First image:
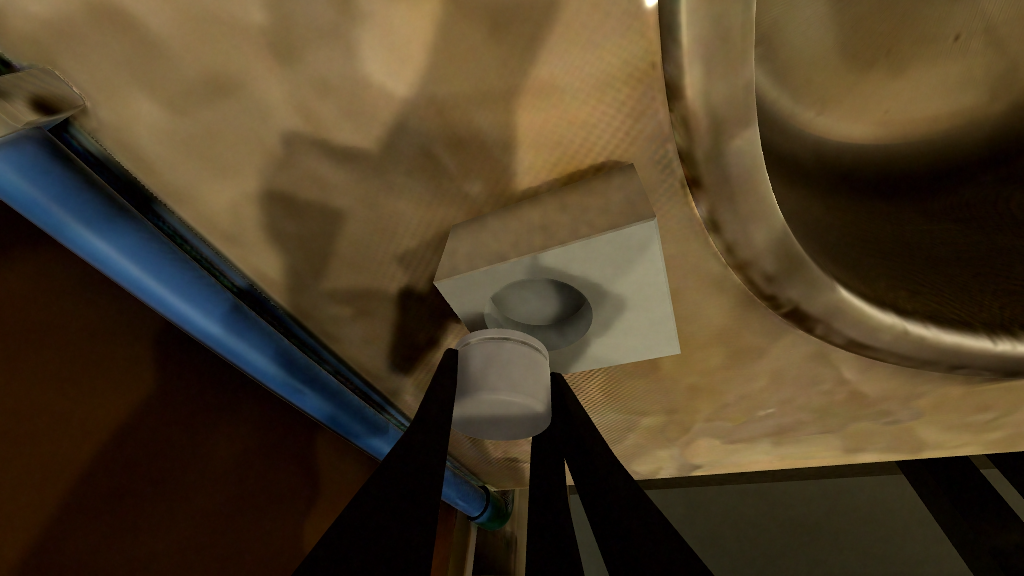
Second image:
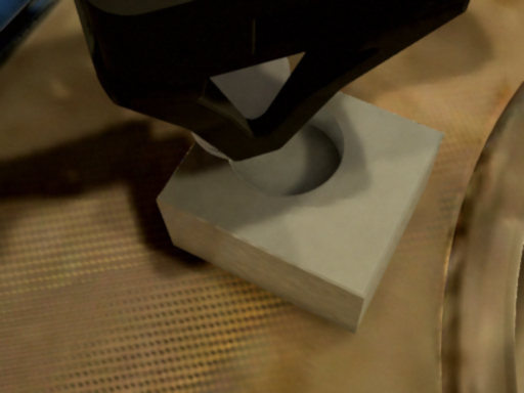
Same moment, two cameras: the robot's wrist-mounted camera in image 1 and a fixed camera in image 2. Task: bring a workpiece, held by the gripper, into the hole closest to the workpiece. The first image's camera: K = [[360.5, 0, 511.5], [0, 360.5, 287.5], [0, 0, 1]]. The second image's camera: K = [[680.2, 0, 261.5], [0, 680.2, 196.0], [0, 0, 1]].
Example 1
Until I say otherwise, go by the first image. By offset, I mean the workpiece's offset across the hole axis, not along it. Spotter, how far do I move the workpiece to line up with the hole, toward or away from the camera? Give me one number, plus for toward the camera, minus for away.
+7.6 mm
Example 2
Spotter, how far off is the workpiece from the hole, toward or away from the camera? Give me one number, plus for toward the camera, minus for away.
-7.6 mm
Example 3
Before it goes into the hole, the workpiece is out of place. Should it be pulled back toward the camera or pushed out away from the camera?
Pulled back
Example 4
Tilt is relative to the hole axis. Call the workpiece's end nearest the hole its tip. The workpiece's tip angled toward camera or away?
toward
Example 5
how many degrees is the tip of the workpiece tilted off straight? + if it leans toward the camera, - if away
+5°
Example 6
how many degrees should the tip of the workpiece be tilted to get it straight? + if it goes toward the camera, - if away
-5°
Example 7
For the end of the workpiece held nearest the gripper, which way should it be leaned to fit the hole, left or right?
left
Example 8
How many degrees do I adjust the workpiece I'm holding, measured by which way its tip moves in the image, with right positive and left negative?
2°
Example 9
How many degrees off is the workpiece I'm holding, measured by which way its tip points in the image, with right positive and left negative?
-2°
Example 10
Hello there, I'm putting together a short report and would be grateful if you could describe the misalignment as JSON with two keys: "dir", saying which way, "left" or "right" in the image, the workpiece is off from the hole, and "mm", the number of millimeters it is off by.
{"dir": "left", "mm": 11.2}
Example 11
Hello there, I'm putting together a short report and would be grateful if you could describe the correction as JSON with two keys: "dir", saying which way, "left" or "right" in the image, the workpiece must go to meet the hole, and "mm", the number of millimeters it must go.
{"dir": "right", "mm": 11.2}
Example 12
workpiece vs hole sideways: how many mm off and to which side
11.2 mm, left
